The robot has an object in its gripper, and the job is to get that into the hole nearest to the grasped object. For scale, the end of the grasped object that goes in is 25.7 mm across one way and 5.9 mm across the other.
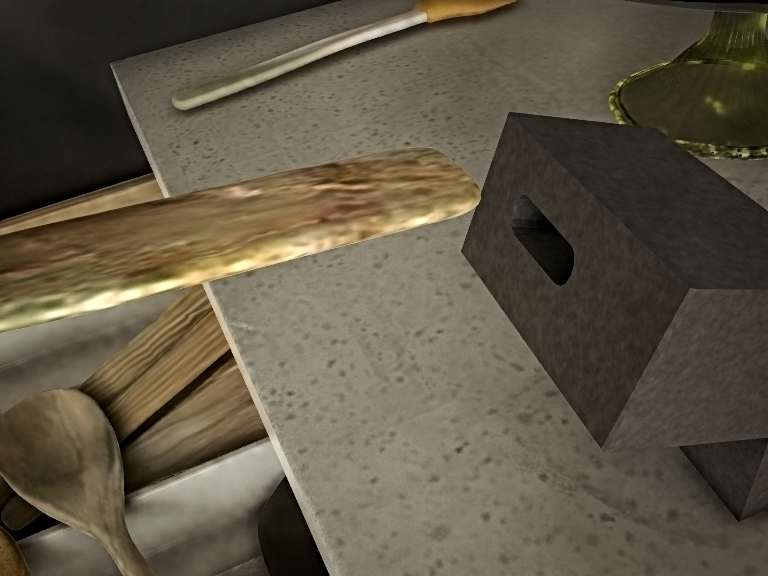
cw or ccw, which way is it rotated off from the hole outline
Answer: cw
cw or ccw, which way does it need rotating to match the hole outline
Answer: ccw
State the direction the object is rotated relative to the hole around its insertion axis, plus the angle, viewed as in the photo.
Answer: clockwise, 2°
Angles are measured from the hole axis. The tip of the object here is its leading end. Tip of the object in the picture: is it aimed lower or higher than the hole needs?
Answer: higher
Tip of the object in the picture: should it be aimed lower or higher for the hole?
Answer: lower
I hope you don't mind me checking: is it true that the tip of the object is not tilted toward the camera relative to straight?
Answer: Yes
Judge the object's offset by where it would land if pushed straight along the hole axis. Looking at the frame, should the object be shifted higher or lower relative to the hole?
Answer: Lower
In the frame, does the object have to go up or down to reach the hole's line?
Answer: It has to go down in the frame.
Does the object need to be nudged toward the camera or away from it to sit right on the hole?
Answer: Away from it
